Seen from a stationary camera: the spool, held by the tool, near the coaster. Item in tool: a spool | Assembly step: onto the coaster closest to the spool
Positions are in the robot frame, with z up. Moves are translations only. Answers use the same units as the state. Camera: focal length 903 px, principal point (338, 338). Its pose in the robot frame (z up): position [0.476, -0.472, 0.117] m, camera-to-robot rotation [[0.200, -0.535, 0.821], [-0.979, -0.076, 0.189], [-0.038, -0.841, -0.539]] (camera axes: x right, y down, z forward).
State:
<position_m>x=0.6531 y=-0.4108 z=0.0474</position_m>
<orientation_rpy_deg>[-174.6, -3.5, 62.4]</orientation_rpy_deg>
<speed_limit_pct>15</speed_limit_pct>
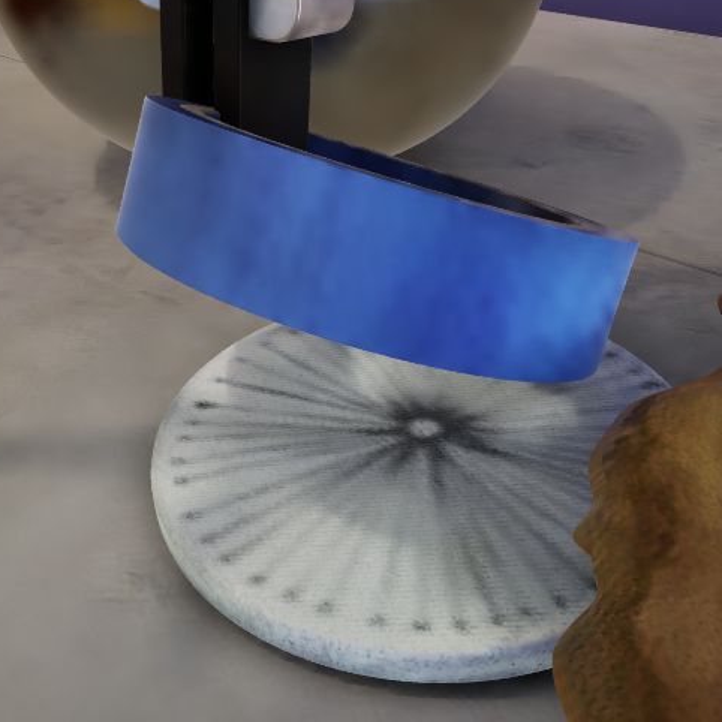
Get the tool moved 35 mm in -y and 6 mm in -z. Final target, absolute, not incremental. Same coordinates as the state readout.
x=0.6531 y=-0.4458 z=0.0414
